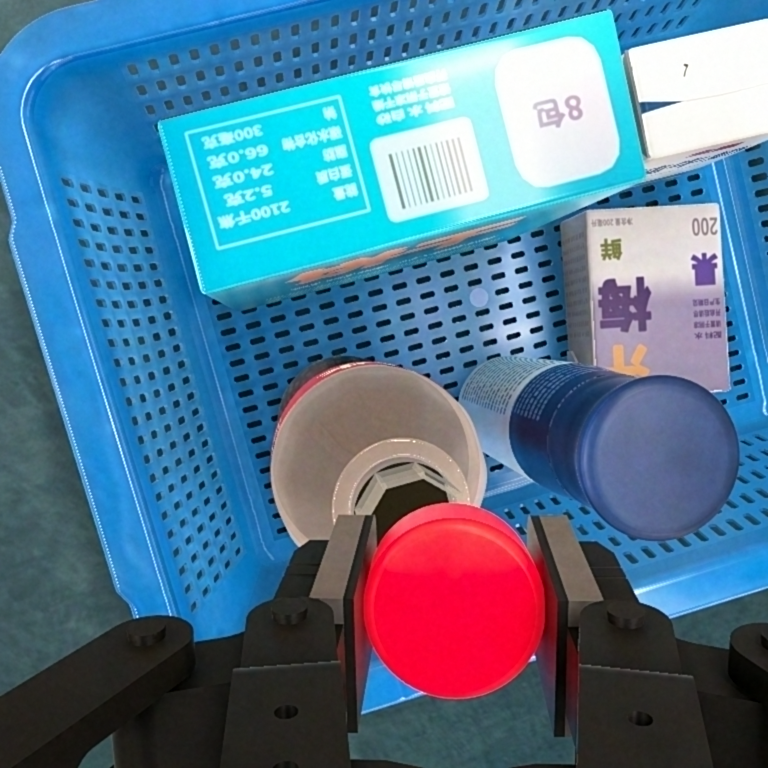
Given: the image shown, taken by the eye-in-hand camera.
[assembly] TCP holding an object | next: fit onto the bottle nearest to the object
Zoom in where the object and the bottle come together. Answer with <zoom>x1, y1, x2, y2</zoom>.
<zoom>290, 380, 610, 700</zoom>
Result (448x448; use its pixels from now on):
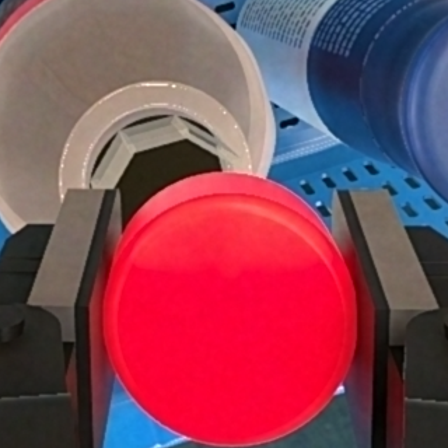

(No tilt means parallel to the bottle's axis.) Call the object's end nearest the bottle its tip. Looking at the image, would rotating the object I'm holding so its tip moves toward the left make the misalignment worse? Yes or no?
No

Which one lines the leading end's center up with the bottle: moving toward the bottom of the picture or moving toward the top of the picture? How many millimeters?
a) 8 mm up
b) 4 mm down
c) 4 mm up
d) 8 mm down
c

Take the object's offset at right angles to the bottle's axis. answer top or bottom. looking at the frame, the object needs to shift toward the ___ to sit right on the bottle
top
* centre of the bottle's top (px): [177, 207]
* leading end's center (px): [225, 283]
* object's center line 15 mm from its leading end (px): [230, 319]
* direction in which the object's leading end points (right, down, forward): [0.04, -0.04, 1.00]
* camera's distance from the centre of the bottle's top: 18.1 cm
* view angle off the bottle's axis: 15.9°
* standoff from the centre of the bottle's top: 27 mm
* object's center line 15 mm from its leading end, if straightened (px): [251, 322]
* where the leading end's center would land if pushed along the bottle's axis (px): [190, 230]
